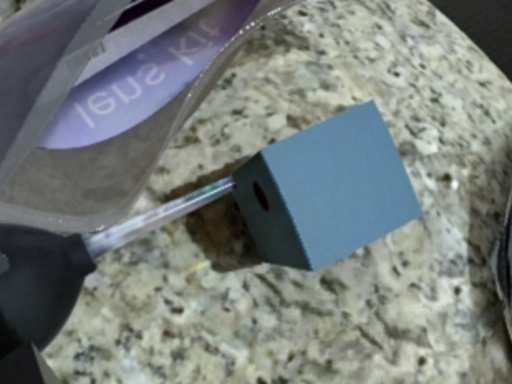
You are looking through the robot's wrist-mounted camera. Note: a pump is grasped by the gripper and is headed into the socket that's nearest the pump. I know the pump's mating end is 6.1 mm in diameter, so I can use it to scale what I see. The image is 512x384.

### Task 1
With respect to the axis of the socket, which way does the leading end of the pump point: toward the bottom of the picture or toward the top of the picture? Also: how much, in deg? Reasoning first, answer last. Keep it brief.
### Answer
Leading end at [235, 181]
50 mm back along its center line: [103, 244]
If it were straight, that would be at [102, 243]
The difference has a component of 1.0 px toward the bottom of the picture
At about 3.01 px/mm, that's 1.0 / 3.01 = 0.3 mm
Its rear end leans asin(0.3 / 50) = 0° that way
Final answer: 0°

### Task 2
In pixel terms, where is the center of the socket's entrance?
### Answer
[260, 196]

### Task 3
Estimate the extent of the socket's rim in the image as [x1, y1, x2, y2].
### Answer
[252, 181, 268, 211]

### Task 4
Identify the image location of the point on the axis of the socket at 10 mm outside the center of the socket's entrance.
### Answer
[234, 208]

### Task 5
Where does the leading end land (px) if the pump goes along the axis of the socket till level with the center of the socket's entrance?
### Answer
[247, 175]
